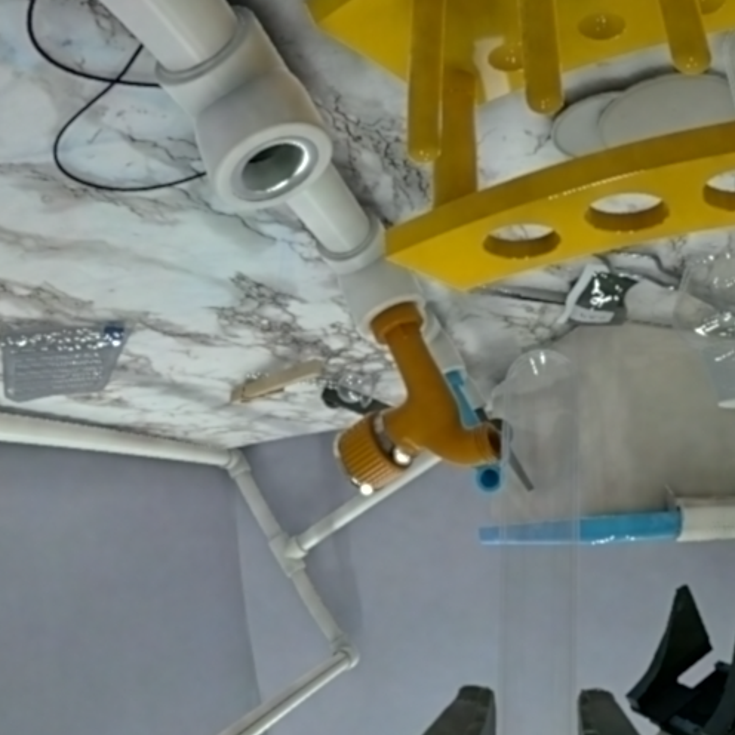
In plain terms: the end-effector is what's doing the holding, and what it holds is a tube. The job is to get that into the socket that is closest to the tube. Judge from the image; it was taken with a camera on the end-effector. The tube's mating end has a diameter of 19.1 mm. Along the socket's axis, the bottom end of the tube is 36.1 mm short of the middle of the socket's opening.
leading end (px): [543, 353]
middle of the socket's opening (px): [521, 242]
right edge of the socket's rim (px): [561, 240]
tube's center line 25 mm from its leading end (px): [541, 439]
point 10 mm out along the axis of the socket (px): [523, 273]
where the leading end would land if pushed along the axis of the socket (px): [535, 236]
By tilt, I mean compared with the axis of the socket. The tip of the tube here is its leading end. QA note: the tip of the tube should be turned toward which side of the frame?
Left
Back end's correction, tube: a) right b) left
a
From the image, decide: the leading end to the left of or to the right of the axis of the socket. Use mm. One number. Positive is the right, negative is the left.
4
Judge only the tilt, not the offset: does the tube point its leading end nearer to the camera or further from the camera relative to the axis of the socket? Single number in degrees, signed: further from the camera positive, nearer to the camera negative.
12
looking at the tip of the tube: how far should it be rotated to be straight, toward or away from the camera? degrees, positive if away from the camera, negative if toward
-12°
